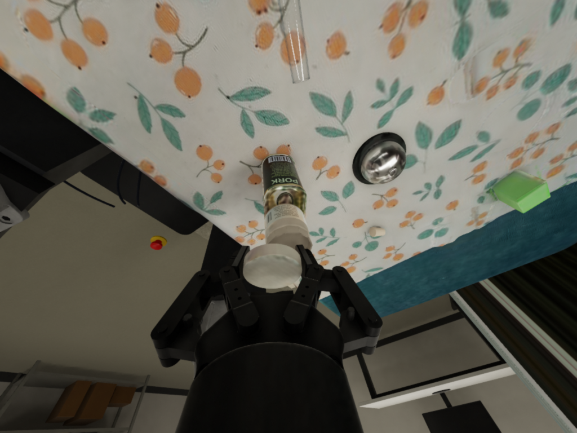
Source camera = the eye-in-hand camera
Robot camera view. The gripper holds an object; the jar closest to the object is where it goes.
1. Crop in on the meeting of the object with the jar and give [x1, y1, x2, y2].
[180, 180, 330, 330]
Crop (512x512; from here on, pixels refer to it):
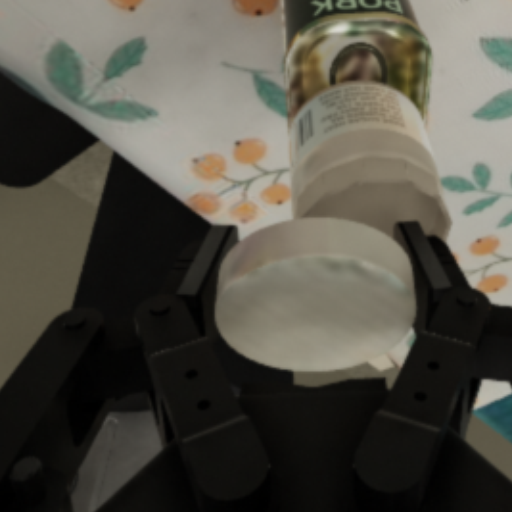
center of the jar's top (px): (373, 236)
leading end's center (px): (316, 281)
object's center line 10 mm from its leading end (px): (316, 311)
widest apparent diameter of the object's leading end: 194 px
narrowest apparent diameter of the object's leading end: 118 px
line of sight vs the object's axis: 53.8 degrees
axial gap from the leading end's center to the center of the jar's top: 14.9 mm
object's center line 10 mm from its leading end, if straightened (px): (319, 310)
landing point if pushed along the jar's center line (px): (313, 241)

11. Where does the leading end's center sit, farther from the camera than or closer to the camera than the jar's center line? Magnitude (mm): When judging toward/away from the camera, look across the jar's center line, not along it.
1.2 mm closer

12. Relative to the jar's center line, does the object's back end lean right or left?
left

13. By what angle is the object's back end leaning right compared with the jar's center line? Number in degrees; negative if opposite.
-3.9

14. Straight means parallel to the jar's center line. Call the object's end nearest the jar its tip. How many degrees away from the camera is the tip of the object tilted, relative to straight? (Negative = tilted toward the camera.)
-1.7°

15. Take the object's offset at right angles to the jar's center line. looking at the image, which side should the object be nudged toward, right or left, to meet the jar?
right

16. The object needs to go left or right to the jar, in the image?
Right
